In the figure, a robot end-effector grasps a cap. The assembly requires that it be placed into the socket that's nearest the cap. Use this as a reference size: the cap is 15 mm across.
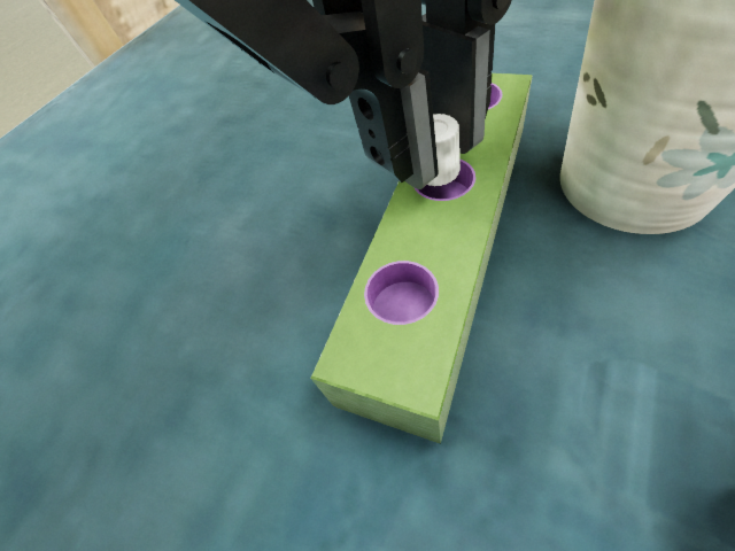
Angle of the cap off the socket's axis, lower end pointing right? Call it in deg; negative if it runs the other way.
0.4
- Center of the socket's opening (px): [443, 177]
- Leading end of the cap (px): [437, 170]
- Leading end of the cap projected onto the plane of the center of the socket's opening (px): [437, 176]
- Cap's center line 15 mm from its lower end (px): [436, 135]
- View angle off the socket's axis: 46.7 degrees
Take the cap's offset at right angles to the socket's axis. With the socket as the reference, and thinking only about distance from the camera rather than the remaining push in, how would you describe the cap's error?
Further from the camera than the target
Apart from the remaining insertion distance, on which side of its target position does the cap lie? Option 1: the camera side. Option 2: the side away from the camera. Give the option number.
2
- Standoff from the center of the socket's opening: 3 mm
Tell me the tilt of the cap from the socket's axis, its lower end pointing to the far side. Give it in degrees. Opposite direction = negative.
1.0
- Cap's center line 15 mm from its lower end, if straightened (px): [436, 134]
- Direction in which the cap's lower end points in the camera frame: [0.17, 0.53, 0.83]
